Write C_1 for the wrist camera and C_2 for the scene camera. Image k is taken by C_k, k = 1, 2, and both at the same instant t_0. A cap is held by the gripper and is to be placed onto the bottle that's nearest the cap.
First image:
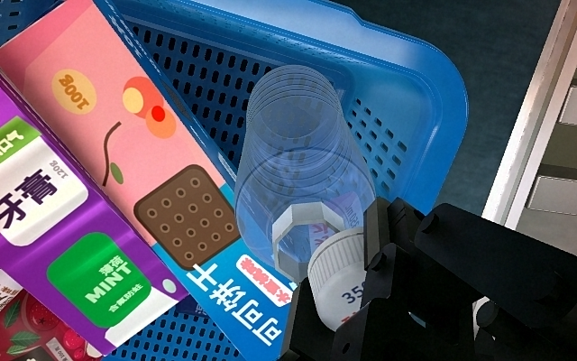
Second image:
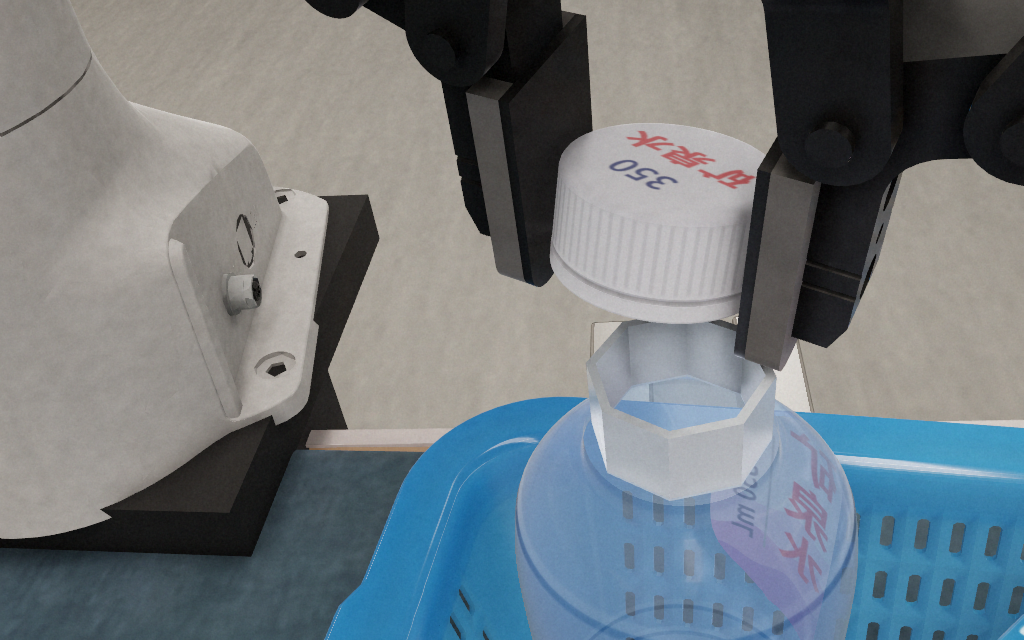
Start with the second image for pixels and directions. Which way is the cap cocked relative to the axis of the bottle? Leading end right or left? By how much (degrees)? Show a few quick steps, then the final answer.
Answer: Leading end at x=657, y=265
10 mm back along its center line: x=665, y=206
If it were straight, that would be at x=655, y=210
The difference has a component of 10.8 px right
At about 6.9 px/mm, that's 10.8 / 6.9 = 1.6 mm
Its rear end leans asin(1.6 / 10) = 9° that way, so its leading end points left
So: left, 9°
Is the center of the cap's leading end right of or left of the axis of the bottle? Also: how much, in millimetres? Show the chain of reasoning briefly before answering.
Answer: Leading end at x=657, y=265, bottle at x=678, y=369
Gap along the axis ≈ 8.3 mm
Pushed straight on, it lands at x=658, y=306
Its miss has a component of 17.8 px left
Scale that way ≈ 6.64 px/mm
Offset = 17.8 / 6.64 = 2.7 mm
So: left, 2.7 mm
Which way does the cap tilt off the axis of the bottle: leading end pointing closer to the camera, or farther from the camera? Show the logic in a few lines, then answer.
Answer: If it were straight, the cap would be seen about 53° from end-on
It's seen about 61° from end-on
Its rear end leans 61 - 53 = 8° farther from the camera, so its leading end points closer to the camera
So: closer
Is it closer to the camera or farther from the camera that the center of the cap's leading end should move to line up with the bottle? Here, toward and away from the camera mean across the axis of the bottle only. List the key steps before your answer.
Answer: The second image: leading end at x=657, y=265, bottle at x=678, y=369
The first image: leading end at x=356, y=265, bottle at x=311, y=253
Let g be the gap along the axis, d the offset away from the second image's camera, and s the offset to the right in the second image
s ≈ -2.7 mm
In the second image it looks 15.9 mm out along the axis: 0.72 g + 0.69 d + 0.01 s = 15.9
In the first image it looks 14.5 mm across the axis (right is positive): 0.96 d - 0.29 s = 14.5
Solving: g = 8.4 mm, d = 14.3 mm
So: closer
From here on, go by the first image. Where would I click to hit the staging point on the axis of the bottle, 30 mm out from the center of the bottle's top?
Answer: x=317, y=306
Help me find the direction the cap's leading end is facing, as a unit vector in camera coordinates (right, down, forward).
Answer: [-0.13, -0.55, 0.82]
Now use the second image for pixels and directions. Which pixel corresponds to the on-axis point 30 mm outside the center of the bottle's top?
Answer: x=674, y=197
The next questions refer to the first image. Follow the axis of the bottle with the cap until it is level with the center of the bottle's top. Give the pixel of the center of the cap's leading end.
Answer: x=353, y=252
